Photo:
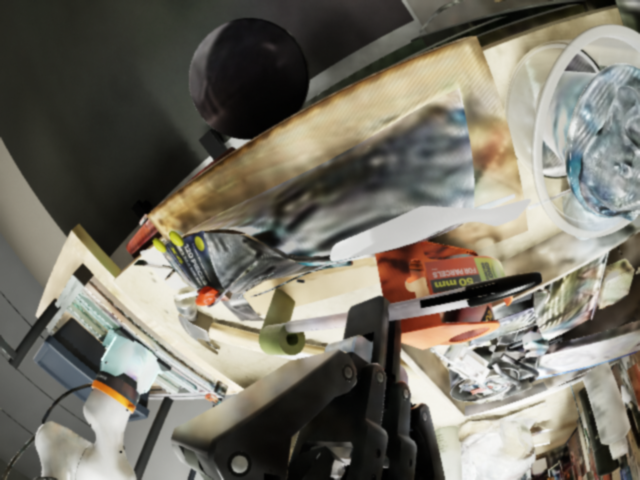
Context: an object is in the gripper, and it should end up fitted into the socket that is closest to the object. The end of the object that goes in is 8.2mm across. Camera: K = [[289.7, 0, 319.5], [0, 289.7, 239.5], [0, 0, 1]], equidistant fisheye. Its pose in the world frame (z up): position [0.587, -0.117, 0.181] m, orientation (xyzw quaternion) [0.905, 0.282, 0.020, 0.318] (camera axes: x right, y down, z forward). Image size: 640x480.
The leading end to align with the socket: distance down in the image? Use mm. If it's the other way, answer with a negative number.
+8.4

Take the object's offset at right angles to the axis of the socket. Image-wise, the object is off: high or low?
High

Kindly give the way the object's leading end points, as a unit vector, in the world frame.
[-0.27, -0.92, -0.28]

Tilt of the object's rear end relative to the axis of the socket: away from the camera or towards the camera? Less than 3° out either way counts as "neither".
neither

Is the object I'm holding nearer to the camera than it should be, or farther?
It's nearer than it should be.

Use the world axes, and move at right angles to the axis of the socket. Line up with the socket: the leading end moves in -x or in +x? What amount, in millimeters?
+x, 5.7 mm

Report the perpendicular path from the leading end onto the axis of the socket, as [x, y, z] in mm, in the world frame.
[5.7, -3.3, 5.6]
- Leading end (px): (289, 326)
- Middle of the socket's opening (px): (292, 339)
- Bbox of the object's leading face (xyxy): [284, 321, 294, 332]
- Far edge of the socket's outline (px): (298, 338)
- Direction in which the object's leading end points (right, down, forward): [-0.67, 0.30, 0.68]
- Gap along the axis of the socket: 1.0 mm
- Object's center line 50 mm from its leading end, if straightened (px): (342, 319)
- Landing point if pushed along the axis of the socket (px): (288, 327)
